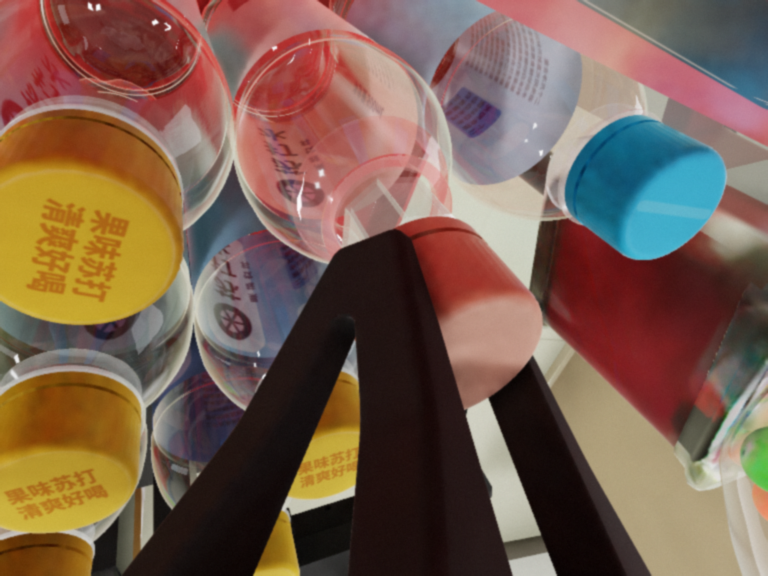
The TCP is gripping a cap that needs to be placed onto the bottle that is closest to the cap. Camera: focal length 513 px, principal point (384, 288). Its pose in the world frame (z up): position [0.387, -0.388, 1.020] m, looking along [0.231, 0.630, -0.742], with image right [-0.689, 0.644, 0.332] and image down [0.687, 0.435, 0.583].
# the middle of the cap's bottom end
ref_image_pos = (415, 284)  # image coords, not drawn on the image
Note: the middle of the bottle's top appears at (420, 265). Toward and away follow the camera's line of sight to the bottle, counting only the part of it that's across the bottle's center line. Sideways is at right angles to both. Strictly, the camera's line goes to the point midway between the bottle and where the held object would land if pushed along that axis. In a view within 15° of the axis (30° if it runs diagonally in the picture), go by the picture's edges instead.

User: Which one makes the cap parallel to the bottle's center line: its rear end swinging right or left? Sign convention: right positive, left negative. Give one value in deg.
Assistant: -1
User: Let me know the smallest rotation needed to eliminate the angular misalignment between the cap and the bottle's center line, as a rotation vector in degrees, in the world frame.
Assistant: [5, 0, 0]
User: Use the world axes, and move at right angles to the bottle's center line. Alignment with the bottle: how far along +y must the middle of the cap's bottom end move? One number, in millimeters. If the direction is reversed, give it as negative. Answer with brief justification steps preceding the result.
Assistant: Move right ≈ 2.9 mm, along [-0.97, 0.25, 0.00]
Move farther from the camera ≈ 3.8 mm, along [0.25, 0.97, 0.00]
y: 2.9 × 0.25 + 3.8 × 0.97 = 4.4 mm
So: 4.4
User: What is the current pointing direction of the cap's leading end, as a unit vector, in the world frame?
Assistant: [0.00, -0.09, -1.00]
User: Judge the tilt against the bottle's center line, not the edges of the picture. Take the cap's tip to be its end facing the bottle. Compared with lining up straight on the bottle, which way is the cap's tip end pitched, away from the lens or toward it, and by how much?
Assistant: Toward the lens, 5°
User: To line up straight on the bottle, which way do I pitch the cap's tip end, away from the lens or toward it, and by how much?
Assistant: Away from the lens, 5°
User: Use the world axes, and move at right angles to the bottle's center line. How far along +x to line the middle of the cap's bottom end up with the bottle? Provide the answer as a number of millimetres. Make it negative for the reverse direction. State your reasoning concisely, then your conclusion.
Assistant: Move right ≈ 2.9 mm, along [-0.97, 0.25, 0.00]
Move farther from the camera ≈ 3.8 mm, along [0.25, 0.97, 0.00]
x: 2.9 × -0.97 + 3.8 × 0.25 = -1.9 mm
So: -1.9
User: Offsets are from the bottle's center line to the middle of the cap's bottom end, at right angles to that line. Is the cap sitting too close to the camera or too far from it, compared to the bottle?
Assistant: Too close
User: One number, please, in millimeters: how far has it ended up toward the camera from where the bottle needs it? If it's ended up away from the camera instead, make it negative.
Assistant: +3.8 mm
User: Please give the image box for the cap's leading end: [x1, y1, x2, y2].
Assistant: [340, 216, 484, 342]
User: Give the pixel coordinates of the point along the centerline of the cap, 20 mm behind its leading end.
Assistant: (468, 361)
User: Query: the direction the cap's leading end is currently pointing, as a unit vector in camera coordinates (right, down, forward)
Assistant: [-0.38, -0.62, 0.68]
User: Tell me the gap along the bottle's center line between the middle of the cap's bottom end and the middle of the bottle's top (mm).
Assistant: 7.9 mm
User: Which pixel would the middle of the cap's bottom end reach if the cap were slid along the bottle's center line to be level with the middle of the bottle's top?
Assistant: (400, 261)
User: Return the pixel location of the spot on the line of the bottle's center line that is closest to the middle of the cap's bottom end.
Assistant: (436, 287)
